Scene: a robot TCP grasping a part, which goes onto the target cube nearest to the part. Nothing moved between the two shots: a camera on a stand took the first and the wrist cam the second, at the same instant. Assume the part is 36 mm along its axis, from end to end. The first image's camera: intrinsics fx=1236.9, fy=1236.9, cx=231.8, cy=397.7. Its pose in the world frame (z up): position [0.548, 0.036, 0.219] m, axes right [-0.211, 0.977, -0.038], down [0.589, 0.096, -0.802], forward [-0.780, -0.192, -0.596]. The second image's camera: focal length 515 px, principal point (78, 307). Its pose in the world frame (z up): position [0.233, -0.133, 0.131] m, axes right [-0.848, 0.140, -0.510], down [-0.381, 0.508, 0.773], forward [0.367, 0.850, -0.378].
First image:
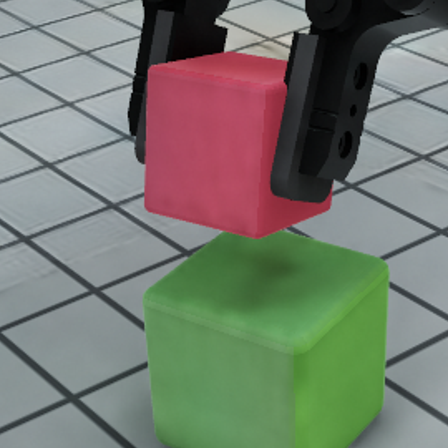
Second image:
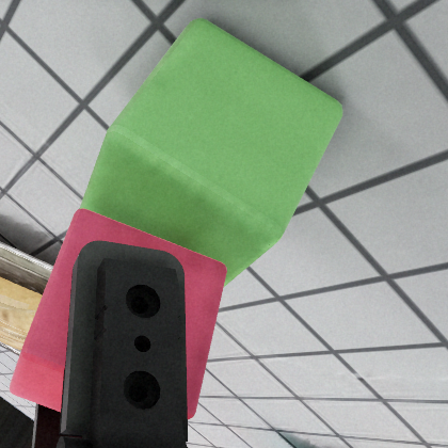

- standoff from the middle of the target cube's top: 16.8 mm
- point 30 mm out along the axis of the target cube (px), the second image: (104, 321)

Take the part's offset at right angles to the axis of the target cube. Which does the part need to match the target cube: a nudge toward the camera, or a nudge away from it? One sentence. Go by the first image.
It needs a nudge toward the camera.

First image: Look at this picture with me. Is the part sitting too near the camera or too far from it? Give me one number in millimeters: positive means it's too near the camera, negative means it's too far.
-2.8 mm
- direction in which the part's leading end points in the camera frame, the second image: [0.30, -0.86, 0.41]

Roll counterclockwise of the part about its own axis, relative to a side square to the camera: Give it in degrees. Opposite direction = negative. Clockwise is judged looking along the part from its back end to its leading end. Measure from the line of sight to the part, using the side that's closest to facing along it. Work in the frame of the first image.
-32
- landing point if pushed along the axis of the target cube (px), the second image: (162, 220)
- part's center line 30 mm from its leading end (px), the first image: (245, 93)

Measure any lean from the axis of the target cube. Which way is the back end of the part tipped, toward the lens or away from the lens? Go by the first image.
Away from the lens

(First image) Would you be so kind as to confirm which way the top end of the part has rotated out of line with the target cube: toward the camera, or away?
Away
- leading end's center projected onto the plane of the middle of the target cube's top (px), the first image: (240, 268)
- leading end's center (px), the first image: (238, 211)
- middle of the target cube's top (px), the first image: (266, 273)
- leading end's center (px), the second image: (132, 267)
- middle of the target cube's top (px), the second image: (158, 235)

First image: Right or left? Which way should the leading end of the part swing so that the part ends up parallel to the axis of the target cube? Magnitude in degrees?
right, 5°

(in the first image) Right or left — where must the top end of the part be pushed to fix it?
It must be pushed to the left.
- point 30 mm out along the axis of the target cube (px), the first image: (264, 168)

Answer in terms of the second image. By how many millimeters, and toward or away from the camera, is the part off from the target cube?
7.2 mm toward the camera.

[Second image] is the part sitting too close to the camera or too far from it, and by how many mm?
too close to the camera, 7.2 mm
